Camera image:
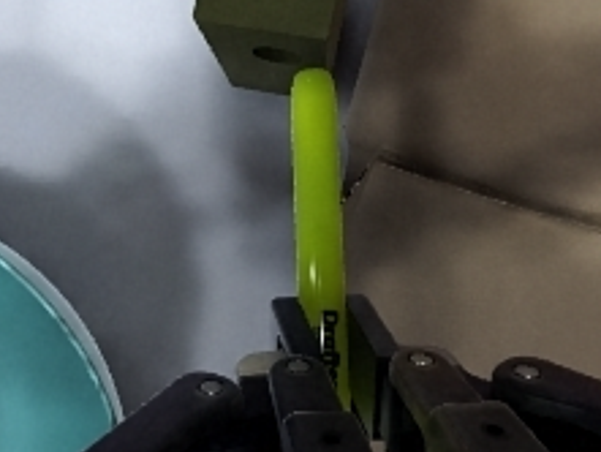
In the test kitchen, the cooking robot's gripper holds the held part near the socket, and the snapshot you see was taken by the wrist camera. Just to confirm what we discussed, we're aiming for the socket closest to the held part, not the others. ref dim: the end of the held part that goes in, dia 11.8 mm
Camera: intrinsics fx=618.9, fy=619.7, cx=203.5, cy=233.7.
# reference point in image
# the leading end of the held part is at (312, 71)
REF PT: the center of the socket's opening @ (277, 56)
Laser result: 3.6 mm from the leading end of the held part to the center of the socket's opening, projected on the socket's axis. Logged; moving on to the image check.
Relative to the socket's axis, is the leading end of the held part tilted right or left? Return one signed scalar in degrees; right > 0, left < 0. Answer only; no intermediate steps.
-15
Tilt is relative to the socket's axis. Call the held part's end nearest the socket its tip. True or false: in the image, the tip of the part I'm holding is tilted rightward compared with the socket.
False
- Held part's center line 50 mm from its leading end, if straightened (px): (271, 259)
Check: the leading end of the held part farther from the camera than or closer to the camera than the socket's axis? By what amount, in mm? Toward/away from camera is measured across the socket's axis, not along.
Can't tell exactly from this view: probably between 8 mm closer and 4 mm farther. I'd look again from closer, or from another side.
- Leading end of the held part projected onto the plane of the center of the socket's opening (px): (315, 57)
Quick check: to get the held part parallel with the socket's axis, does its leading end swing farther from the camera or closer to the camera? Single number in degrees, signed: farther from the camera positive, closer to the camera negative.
0
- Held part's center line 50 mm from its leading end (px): (320, 263)
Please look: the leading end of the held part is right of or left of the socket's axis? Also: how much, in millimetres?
Right, 10 mm
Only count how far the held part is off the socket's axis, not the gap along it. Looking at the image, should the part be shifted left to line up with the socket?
Yes
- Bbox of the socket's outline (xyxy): [251, 47, 302, 64]
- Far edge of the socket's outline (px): (276, 62)
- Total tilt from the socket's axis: 15°
